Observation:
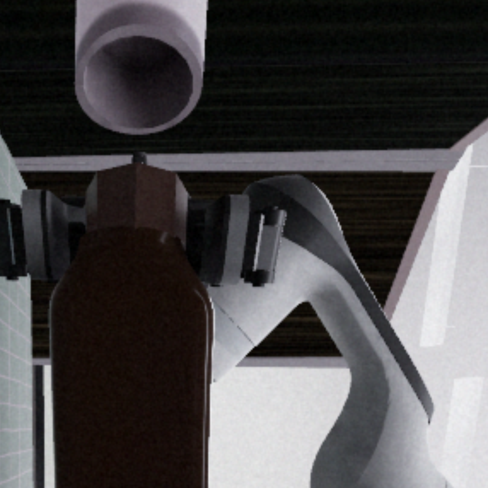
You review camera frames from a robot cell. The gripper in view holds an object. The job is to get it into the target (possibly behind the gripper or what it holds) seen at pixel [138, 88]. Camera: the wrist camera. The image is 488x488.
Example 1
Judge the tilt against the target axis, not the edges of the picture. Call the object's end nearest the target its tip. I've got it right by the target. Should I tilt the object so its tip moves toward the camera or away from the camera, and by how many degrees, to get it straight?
Tip away from the camera, 3°
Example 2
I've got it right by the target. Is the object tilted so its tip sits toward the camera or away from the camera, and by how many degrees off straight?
Tip toward the camera, 3°
